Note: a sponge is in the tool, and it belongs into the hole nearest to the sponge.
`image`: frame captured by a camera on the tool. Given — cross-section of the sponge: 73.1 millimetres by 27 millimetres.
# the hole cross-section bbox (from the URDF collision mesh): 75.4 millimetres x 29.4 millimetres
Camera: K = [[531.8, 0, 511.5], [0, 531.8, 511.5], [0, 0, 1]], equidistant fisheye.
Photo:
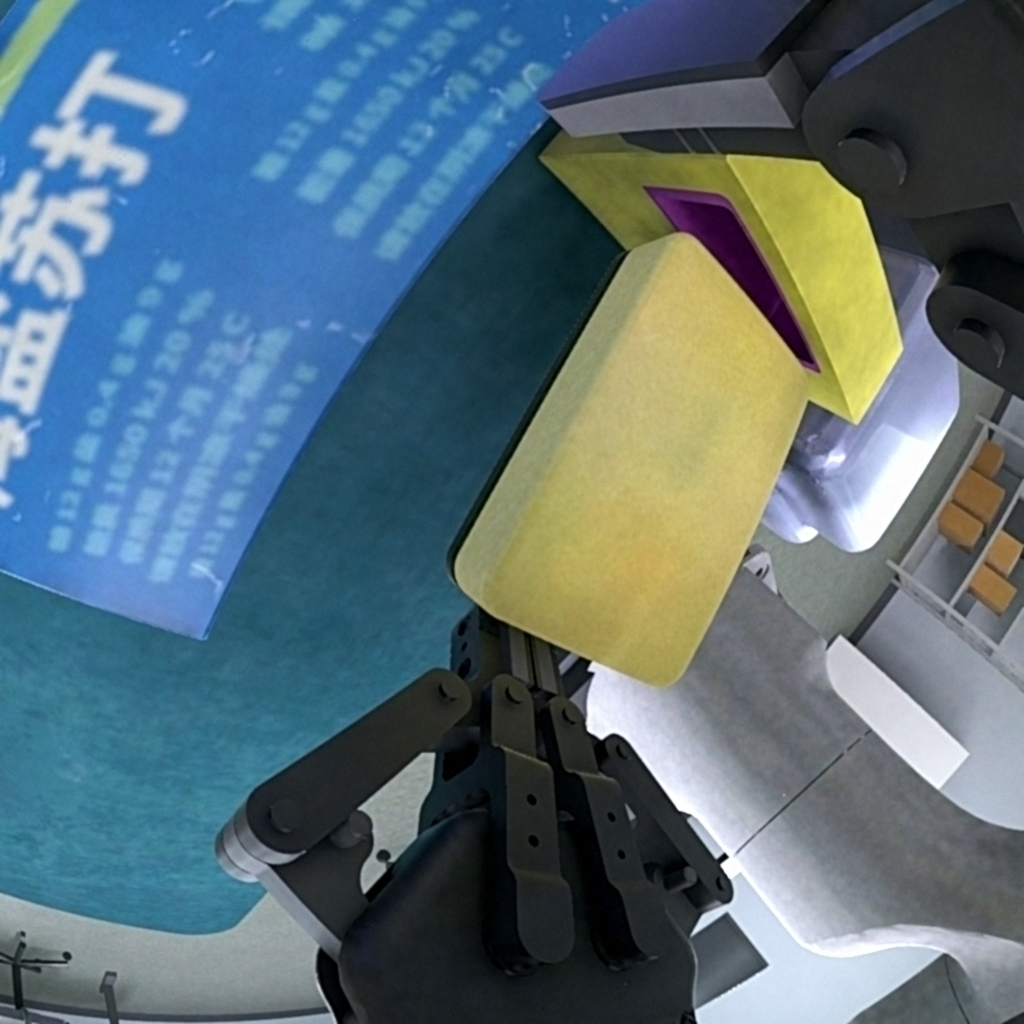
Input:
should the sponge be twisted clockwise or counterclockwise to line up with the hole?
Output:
clockwise

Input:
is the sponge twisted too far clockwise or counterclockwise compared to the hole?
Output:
counterclockwise

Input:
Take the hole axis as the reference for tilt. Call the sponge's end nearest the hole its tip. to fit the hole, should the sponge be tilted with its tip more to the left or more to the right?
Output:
right

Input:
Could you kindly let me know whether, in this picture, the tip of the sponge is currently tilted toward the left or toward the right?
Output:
The tip is tilted toward the left.

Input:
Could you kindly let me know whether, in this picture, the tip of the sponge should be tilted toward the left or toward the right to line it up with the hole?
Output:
The tip should be tilted toward the right.

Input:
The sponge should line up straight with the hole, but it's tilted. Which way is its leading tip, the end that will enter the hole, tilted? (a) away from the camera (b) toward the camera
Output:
a
